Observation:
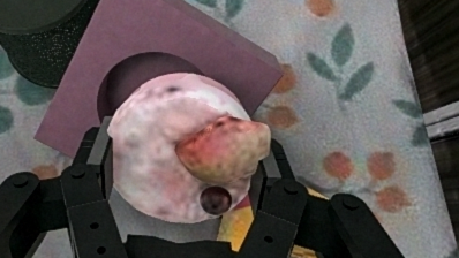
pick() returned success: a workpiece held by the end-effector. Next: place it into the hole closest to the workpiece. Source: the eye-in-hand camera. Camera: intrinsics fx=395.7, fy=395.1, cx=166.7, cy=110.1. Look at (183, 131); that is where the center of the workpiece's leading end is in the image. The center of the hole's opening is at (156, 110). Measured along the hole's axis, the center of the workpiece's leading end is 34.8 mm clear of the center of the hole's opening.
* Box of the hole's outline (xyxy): [96, 51, 217, 161]
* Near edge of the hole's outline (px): (166, 52)
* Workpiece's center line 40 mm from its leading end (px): (177, 183)
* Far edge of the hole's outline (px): (147, 160)
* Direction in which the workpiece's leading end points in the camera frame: [0.09, -0.46, 0.88]
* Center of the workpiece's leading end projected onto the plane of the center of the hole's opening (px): (186, 101)
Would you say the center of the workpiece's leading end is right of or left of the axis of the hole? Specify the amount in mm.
Right, 15.8 mm
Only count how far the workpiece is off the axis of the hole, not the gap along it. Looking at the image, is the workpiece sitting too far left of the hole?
No
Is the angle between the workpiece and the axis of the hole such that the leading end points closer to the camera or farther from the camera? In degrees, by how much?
Closer, 1.4°
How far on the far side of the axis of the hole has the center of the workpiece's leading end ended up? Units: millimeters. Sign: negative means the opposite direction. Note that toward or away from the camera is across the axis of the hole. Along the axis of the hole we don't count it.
-8.9
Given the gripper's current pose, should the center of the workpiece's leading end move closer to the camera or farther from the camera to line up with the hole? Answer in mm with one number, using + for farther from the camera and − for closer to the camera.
8.9
